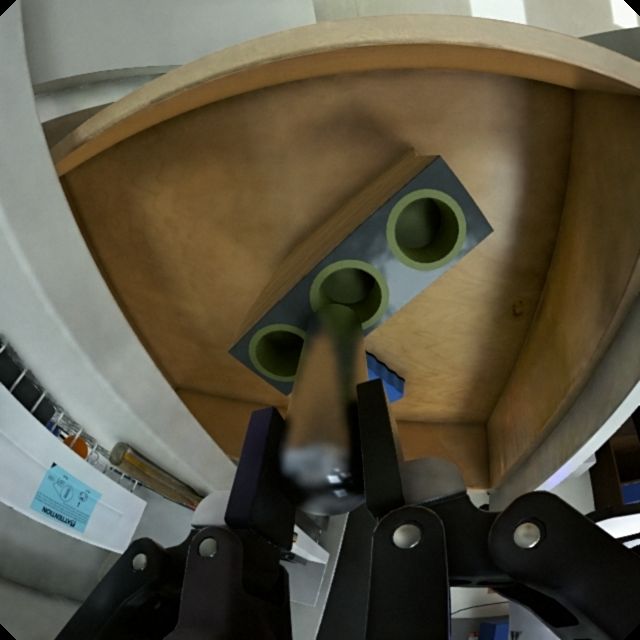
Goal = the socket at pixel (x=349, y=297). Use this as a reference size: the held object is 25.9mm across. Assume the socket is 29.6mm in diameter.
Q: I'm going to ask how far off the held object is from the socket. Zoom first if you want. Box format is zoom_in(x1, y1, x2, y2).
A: zoom_in(170, 240, 520, 590)
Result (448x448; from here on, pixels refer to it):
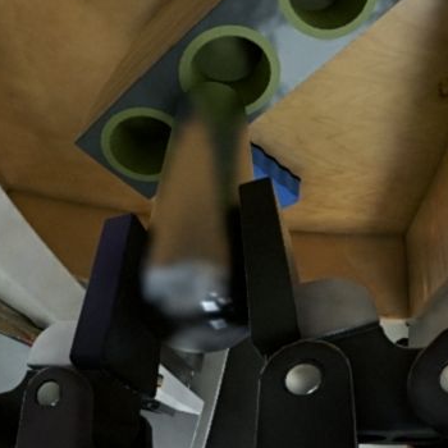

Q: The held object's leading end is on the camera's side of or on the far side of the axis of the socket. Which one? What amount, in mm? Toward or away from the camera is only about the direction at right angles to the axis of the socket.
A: far side, 14.6 mm

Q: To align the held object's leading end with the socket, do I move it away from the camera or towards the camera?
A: towards

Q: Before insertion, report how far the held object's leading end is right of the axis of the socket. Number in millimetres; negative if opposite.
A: -7.7

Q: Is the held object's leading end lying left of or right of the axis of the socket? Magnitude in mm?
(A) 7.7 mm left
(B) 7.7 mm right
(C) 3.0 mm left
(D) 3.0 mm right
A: A

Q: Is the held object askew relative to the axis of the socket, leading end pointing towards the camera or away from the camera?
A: away

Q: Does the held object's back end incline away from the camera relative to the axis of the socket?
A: no

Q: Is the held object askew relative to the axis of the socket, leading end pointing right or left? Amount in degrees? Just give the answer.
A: right, 1°

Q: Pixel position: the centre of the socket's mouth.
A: (230, 74)

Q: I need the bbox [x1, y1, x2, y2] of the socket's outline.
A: [189, 35, 270, 109]

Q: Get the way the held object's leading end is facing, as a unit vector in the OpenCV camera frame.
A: [0.07, -0.42, 0.91]

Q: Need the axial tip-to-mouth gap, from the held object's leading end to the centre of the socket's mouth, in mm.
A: 1.5 mm

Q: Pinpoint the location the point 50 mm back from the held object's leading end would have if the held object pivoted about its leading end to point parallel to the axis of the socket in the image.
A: (211, 207)
